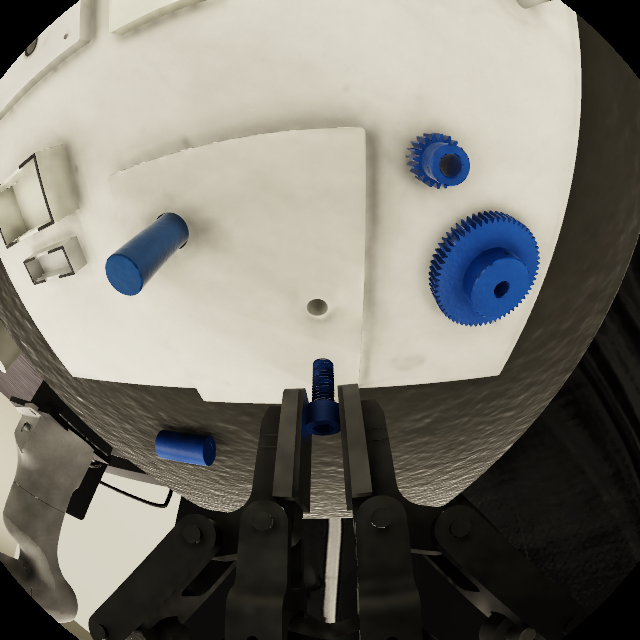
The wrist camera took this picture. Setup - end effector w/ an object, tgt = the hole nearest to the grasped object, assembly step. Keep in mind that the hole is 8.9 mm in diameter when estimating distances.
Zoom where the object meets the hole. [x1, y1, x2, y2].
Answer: [260, 300, 430, 470]
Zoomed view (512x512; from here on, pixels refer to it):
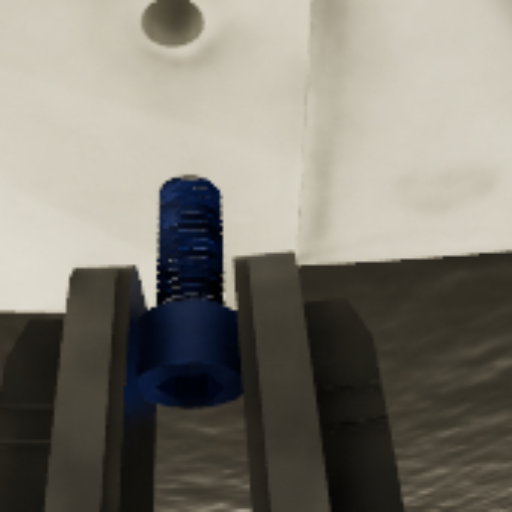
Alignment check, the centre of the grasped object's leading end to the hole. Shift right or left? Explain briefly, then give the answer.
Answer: Leading end at [190, 193], hole at [172, 23]
Gap along the axis ≈ 28.9 mm
Pushed straight in, it lands at [190, 49]
Its miss has a component of 18.0 px right
Scale that way ≈ 6.73 px/mm
Offset = 18.0 / 6.73 = 2.7 mm
Answer: left
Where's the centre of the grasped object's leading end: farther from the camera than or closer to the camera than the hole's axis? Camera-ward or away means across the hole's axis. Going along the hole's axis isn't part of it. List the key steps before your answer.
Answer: Leading end at [190, 193], hole at [172, 23]
Gap along the axis ≈ 28.9 mm
Pushed straight in, it lands at [190, 49]
Its miss has a component of 25.9 px farther from the camera
Scale that way ≈ 5.34 px/mm
Offset = 25.9 / 5.34 = 4.9 mm
Answer: farther
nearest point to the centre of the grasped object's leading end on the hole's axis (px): [168, 166]
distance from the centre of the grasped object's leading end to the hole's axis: 5.5 mm
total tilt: 4 degrees
